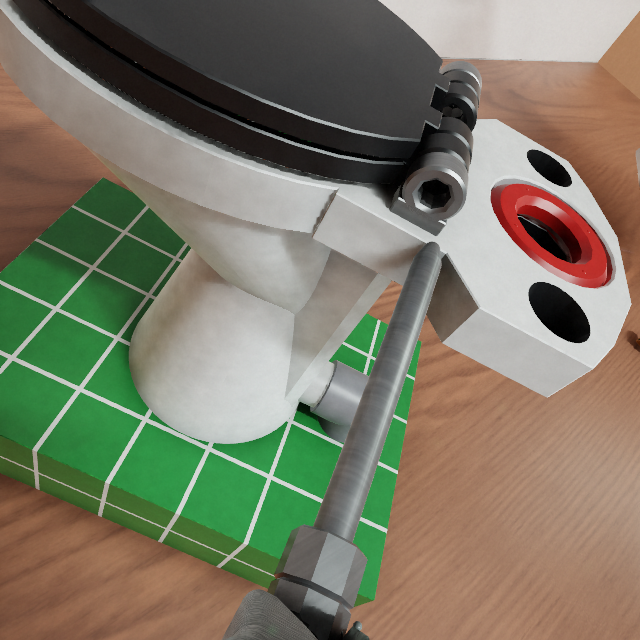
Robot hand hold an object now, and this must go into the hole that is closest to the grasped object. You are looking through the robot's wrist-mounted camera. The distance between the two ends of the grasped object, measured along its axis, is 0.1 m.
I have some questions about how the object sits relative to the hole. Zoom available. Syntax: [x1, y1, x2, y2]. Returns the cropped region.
[320, 10, 620, 310]
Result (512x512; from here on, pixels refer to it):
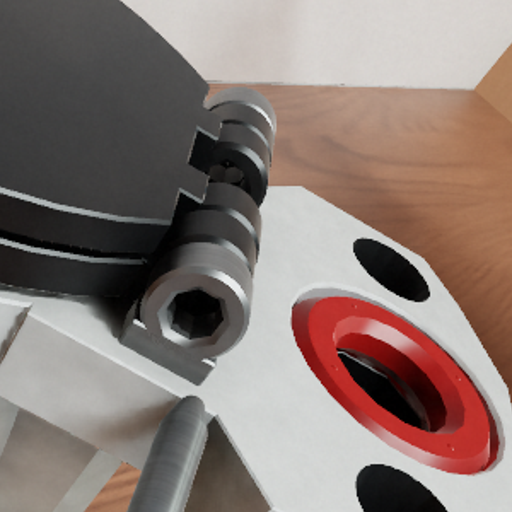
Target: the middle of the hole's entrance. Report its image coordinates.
(221, 188)
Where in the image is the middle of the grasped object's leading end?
(193, 400)
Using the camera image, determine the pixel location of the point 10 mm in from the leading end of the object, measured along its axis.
(175, 454)
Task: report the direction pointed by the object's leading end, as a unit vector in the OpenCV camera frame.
[0.35, -0.73, 0.58]
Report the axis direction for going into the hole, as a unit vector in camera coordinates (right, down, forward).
[0.27, -0.70, 0.66]
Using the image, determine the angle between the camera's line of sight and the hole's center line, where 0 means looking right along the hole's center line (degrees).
24.6
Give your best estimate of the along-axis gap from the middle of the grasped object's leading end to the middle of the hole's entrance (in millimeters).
38.3
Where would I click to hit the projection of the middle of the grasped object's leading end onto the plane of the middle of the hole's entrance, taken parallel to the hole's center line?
(223, 251)
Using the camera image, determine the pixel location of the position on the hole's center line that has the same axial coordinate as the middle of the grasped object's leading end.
(189, 331)
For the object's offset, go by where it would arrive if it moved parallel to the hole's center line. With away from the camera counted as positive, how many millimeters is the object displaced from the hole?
9.8 mm
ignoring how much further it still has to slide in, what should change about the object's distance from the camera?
make it closer
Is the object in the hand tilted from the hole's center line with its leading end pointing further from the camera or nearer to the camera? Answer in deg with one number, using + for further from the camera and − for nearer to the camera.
-4.5
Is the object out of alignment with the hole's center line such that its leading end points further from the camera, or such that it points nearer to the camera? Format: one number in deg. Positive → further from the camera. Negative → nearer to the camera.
-4.5
